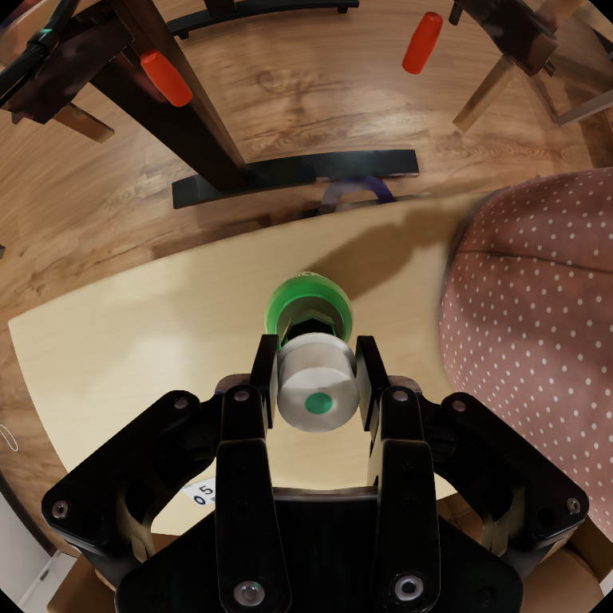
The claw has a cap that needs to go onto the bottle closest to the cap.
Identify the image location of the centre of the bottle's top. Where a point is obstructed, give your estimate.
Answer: (311, 346)
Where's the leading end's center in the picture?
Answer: (315, 370)
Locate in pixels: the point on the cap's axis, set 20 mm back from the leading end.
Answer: (318, 398)
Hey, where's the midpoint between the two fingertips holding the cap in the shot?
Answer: (316, 353)
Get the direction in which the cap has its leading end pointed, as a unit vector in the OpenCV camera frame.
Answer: [-0.04, -0.31, 0.95]
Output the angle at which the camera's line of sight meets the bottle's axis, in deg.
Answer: 16 degrees
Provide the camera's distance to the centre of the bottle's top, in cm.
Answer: 13.5 cm
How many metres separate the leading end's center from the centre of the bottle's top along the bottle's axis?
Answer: 0.015 m
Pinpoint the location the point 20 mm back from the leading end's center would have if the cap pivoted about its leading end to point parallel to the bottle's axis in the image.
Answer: (317, 389)
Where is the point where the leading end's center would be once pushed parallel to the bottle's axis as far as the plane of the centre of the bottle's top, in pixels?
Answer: (313, 359)
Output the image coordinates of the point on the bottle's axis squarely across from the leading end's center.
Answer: (312, 355)
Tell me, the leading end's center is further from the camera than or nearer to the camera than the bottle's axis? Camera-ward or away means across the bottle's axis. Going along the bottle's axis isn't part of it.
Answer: Further
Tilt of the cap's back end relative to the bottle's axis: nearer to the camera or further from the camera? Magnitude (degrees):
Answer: Further, 10 degrees
